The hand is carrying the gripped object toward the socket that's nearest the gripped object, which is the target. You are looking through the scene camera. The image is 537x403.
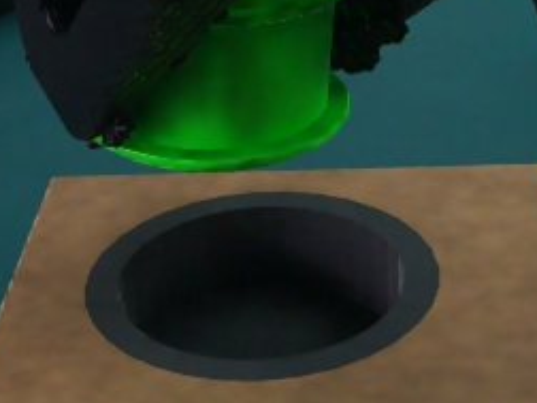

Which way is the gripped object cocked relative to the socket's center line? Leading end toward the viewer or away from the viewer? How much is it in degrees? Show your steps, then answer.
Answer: If it were straight, the gripped object would be seen about 64° from end-on
It's seen about 63° from end-on
Its tail end leans 64 - 63 = 1° toward the viewer, so its leading end points away from the viewer
=> 1° away

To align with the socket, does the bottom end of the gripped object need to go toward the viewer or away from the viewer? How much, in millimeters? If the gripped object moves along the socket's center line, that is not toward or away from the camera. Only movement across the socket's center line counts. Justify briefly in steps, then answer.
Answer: Leading end at x=207, y=114, socket at x=257, y=277
Gap along the axis ≈ 19.8 mm
Pushed straight in, it lands at x=218, y=247
Its miss has a component of 33.1 px away from the viewer
Scale that way ≈ 4.03 px/mm
Offset = 33.1 / 4.03 = 8.2 mm
=> 8.2 mm toward

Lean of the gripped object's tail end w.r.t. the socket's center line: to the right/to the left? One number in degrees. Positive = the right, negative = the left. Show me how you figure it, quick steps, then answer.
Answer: Leading end at x=207, y=114
10 mm back along its center line: x=210, y=40
If it were straight, that would be at x=201, y=41
The difference has a component of 8.4 px to the right
At about 8.27 px/mm, that's 8.4 / 8.27 = 1.0 mm
Its tail end leans asin(1.0 / 10) = 6° that way, so its leading end points to the left
=> +6

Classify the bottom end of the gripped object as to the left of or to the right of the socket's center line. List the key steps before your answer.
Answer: Leading end at x=207, y=114, socket at x=257, y=277
Gap along the axis ≈ 19.8 mm
Pushed straight in, it lands at x=218, y=247
Its miss has a component of 36.2 px to the left
Scale that way ≈ 7.76 px/mm
Offset = 36.2 / 7.76 = 4.7 mm
=> left
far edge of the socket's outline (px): x=250, y=207
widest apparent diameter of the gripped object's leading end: 273 px
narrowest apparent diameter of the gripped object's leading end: 123 px
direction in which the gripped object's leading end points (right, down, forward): [0.07, 0.82, 0.56]
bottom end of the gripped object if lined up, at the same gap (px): x=248, y=140
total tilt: 6°
